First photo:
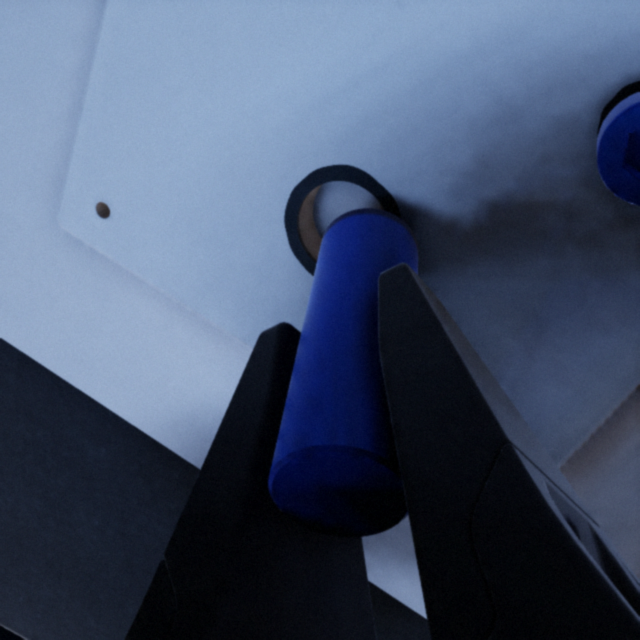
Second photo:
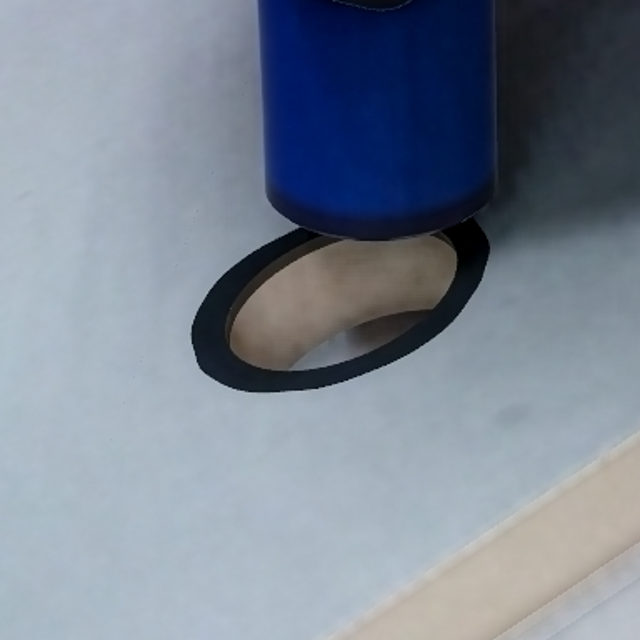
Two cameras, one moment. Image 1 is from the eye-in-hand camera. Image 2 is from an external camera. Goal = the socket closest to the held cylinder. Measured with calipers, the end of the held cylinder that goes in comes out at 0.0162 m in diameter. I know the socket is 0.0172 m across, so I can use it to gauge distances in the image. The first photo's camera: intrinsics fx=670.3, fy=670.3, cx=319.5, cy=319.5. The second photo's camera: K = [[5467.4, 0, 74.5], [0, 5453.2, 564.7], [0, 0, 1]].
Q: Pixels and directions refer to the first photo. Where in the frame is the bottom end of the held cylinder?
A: (369, 249)

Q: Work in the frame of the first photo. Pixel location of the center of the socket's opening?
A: (342, 229)

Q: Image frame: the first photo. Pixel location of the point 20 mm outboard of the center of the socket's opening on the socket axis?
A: (298, 269)

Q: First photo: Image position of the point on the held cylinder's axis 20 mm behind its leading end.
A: (359, 324)

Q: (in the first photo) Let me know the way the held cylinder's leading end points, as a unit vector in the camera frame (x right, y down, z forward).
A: [0.13, -0.62, 0.77]

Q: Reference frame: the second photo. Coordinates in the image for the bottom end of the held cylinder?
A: (381, 189)

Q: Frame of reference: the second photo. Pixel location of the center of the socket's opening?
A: (340, 294)

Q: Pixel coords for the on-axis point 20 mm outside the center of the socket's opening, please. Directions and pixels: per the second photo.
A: (241, 61)

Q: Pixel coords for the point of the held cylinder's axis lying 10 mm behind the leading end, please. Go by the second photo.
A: (377, 60)

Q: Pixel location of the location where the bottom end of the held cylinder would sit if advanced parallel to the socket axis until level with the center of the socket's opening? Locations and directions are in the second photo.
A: (402, 240)

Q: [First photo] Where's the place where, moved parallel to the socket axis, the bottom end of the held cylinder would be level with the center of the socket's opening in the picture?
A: (376, 240)

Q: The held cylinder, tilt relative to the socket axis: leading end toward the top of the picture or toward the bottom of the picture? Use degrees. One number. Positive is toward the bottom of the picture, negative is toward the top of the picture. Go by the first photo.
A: -12.6

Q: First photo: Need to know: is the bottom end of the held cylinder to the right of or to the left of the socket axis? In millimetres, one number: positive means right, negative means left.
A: 6

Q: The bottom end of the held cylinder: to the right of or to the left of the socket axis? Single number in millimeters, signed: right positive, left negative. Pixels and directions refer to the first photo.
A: 6

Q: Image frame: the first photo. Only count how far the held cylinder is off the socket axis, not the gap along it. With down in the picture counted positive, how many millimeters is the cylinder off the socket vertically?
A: 1 mm

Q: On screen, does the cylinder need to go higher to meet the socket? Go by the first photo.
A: Yes

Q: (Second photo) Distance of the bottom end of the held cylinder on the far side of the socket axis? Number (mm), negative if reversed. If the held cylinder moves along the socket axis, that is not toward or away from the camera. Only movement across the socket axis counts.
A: 4
